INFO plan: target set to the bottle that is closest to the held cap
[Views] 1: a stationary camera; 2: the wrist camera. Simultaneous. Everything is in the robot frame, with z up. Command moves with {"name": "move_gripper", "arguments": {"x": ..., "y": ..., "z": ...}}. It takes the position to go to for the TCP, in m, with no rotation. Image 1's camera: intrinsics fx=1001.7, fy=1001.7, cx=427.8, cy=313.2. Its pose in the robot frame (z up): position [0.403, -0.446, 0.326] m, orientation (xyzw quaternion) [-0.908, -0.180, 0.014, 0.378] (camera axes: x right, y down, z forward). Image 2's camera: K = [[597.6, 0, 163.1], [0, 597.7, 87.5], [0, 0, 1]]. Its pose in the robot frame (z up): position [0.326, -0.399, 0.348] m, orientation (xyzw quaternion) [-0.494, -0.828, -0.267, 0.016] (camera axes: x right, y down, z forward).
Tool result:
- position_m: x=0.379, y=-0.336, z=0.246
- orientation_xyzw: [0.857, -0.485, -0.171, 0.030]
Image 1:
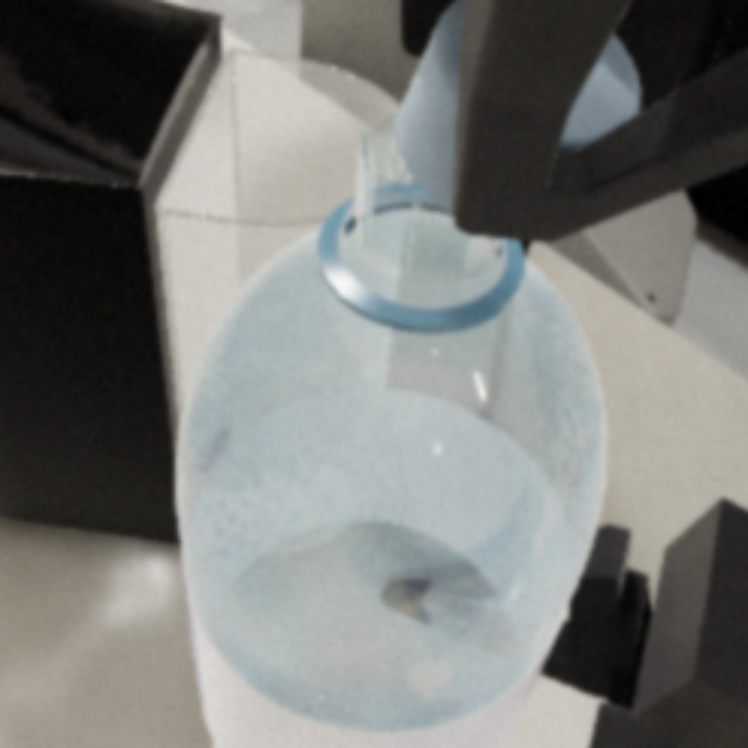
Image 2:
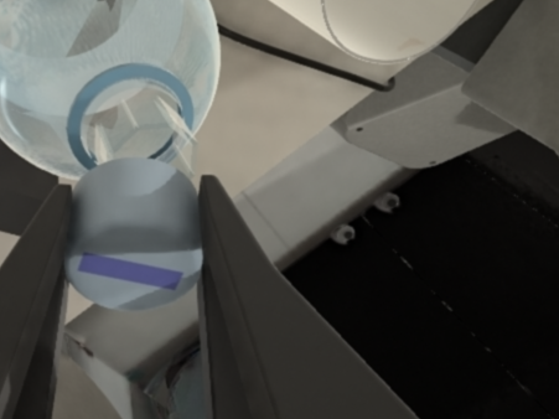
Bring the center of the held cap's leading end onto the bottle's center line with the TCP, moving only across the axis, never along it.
{"name": "move_gripper", "arguments": {"x": 0.370, "y": -0.335, "z": 0.246}}
